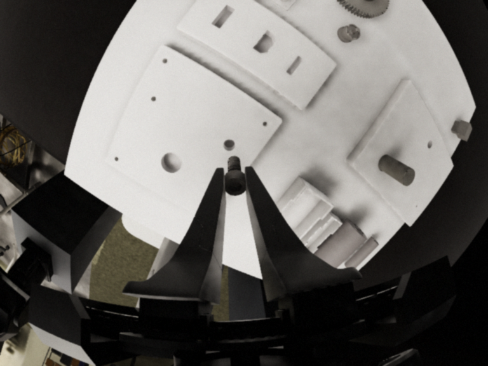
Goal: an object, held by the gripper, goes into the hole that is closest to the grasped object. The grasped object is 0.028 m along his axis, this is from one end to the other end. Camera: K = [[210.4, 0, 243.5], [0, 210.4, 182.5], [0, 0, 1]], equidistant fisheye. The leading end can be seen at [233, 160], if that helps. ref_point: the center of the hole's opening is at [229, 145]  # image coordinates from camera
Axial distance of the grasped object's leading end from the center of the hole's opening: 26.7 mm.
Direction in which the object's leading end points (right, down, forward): [-0.07, -0.60, 0.80]
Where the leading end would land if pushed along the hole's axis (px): [233, 149]

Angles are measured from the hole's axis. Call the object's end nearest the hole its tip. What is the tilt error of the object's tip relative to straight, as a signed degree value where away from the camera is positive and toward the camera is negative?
-12°

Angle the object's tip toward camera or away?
away

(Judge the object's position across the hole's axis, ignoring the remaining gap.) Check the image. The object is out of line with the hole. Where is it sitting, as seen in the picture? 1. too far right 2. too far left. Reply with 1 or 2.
1

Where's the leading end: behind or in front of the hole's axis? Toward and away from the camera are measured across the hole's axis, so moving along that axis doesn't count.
Behind

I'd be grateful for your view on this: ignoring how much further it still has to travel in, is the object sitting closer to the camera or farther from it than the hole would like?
farther
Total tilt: 12 degrees
